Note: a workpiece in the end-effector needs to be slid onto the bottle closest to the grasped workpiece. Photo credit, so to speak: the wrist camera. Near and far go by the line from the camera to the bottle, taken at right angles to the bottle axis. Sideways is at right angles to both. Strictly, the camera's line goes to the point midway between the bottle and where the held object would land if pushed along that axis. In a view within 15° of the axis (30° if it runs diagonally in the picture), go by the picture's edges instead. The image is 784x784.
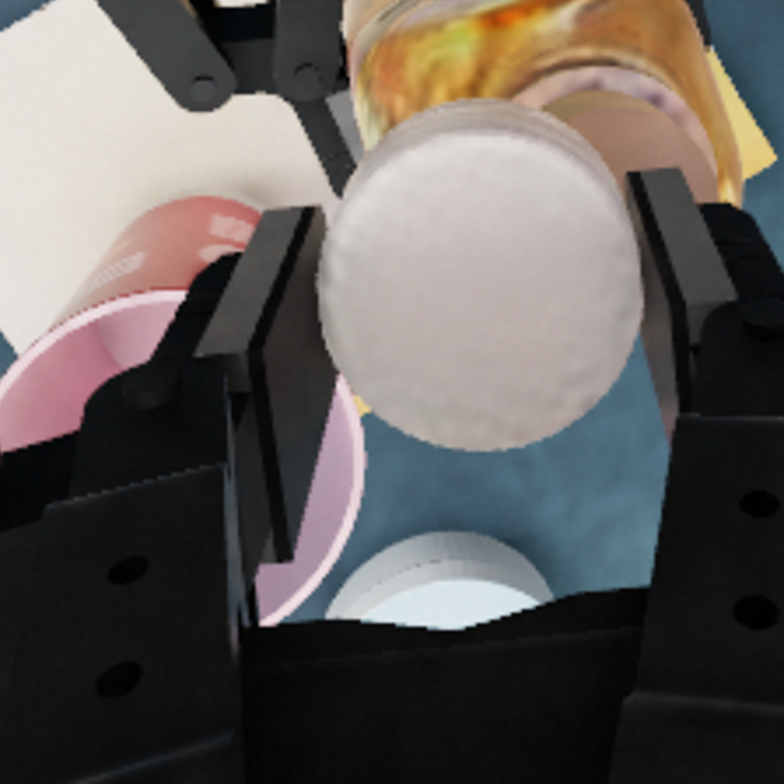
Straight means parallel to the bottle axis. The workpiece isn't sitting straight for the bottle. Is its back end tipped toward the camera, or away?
Toward
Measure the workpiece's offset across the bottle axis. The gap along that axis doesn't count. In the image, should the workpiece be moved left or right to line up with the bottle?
Right
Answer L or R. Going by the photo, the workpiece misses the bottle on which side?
L
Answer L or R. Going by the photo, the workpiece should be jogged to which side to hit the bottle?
R
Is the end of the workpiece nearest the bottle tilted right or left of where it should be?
right
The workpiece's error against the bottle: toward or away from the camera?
Toward
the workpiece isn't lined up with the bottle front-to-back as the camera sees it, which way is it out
forward, toward the camera
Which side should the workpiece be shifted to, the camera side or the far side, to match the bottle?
The far side, 8.6 mm.
